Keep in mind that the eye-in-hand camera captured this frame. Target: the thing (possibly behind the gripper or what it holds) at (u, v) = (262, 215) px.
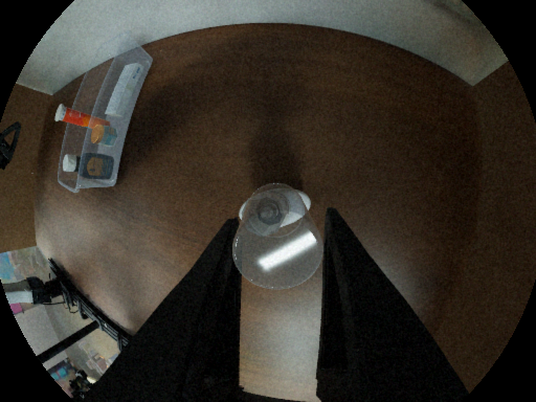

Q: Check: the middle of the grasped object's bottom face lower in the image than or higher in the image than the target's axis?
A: Higher
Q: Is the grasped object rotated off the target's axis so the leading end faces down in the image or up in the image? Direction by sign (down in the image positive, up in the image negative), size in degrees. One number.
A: -13
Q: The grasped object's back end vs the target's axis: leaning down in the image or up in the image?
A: Down
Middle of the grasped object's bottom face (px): (275, 211)
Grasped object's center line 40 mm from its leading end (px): (277, 246)
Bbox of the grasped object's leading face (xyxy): [246, 182, 304, 237]
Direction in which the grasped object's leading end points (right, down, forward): [0.02, -0.25, 0.97]
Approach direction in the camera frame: [0.16, -0.03, 0.99]
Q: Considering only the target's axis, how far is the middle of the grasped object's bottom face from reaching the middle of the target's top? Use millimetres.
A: Unclear when looking along the axis: roughly 1 to 13 mm. A side view would help.
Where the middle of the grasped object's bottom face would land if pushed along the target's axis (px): (277, 210)
